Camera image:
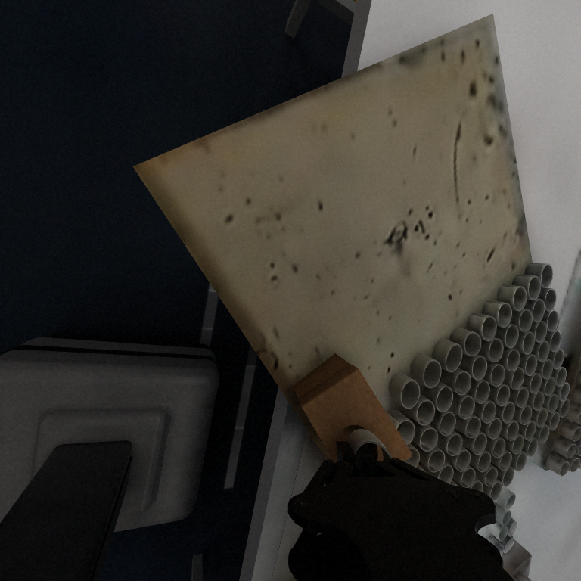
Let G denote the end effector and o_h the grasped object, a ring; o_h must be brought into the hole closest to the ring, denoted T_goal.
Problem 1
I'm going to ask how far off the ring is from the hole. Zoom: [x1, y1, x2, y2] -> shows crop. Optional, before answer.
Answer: [320, 390, 420, 490]
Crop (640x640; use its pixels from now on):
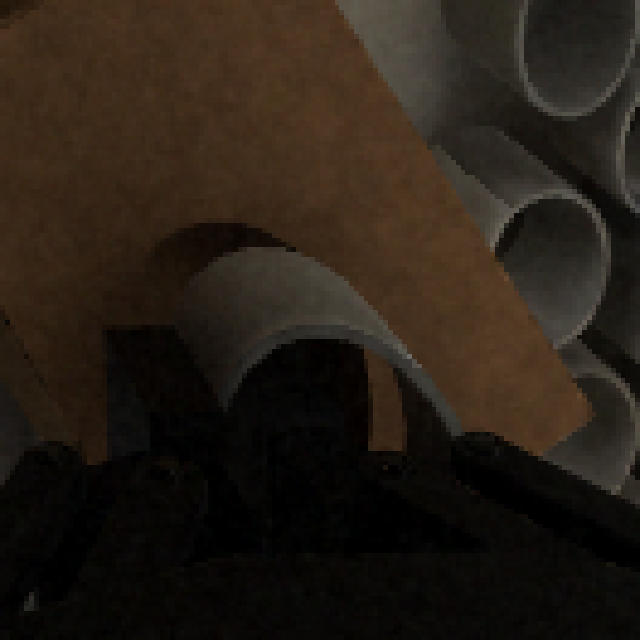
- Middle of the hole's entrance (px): (244, 377)
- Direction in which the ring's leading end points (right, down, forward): [-0.03, 0.13, 0.99]
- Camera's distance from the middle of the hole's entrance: 22.4 cm
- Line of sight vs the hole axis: 28°
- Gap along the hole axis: 8.9 mm
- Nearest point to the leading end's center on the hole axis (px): (268, 416)
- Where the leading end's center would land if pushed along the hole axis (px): (263, 365)
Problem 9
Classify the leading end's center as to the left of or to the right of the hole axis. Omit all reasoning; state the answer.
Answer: Right
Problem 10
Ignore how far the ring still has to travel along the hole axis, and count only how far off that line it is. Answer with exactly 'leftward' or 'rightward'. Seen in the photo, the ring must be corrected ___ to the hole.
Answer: leftward
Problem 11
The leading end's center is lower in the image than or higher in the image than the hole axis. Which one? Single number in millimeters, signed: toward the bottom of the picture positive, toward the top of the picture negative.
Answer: -1.3
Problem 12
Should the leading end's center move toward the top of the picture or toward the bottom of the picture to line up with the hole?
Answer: Down
